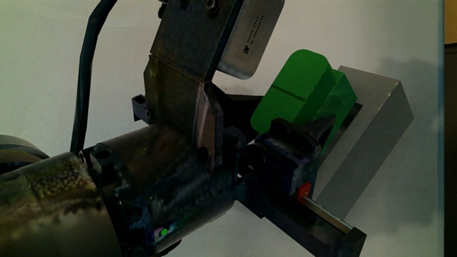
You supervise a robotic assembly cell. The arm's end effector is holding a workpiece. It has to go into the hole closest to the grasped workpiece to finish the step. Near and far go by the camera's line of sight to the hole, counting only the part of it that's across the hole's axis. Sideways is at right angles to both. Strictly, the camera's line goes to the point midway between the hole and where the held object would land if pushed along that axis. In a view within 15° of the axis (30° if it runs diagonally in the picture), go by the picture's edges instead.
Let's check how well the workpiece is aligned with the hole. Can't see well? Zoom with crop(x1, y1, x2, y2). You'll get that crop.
crop(260, 40, 430, 210)
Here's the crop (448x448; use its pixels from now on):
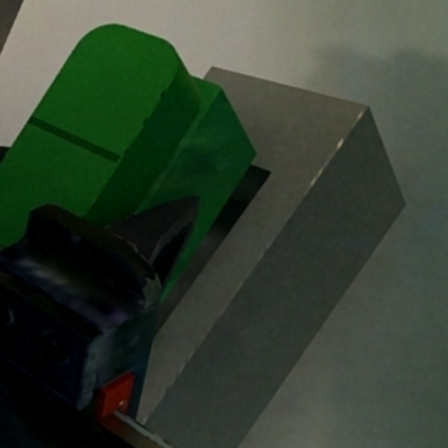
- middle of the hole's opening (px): (162, 241)
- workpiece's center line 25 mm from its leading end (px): (119, 191)
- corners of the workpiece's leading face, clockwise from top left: (163, 114), (258, 152), (135, 345), (49, 293)
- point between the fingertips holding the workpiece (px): (142, 192)
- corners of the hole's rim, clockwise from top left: (181, 140), (272, 171), (141, 355), (59, 307)
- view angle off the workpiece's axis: 28°
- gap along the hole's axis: 0.0089 m
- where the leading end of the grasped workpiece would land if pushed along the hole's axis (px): (162, 241)
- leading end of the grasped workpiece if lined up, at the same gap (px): (150, 226)
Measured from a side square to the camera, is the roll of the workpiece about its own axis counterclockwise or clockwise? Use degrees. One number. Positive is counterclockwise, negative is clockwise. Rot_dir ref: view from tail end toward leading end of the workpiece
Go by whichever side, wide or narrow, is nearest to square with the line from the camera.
19
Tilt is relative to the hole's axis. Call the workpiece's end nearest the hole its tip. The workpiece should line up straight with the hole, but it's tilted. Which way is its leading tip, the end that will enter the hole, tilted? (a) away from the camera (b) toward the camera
a
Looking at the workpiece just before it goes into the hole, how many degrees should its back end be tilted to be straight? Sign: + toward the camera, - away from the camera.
-11°
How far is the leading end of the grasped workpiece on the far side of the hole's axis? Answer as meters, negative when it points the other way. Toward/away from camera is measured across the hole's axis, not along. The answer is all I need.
0.0003
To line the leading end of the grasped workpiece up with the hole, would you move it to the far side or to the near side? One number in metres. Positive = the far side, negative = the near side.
-0.0003
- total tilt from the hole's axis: 11°
